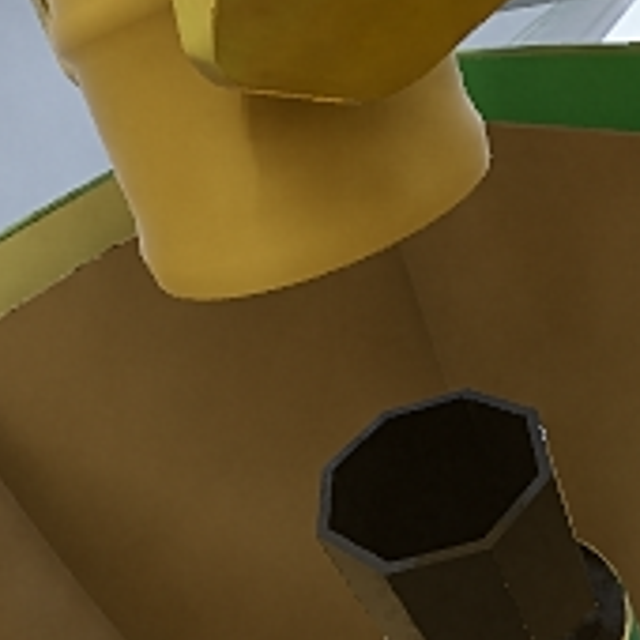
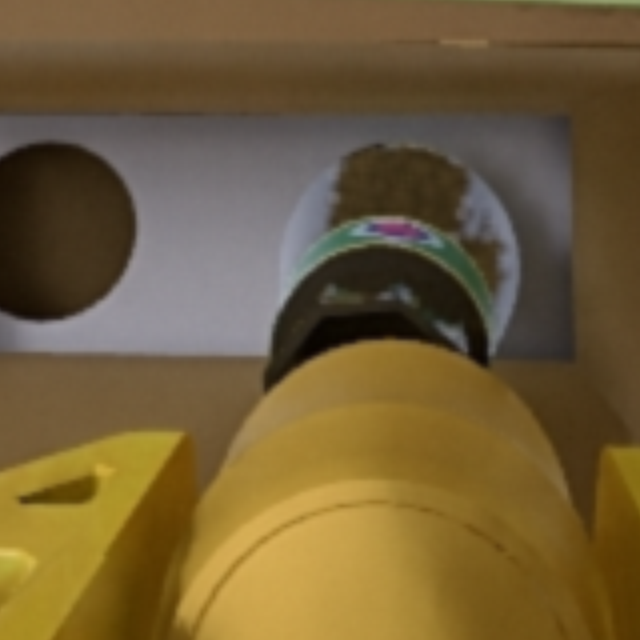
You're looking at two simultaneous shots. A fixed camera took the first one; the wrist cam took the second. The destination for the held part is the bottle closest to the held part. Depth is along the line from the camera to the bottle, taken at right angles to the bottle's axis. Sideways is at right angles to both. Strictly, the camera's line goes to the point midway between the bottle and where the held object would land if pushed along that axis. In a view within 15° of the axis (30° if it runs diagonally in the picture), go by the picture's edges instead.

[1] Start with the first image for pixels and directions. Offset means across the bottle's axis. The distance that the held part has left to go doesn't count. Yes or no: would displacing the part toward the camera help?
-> Yes
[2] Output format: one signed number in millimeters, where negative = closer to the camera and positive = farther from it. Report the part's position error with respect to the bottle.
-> 5
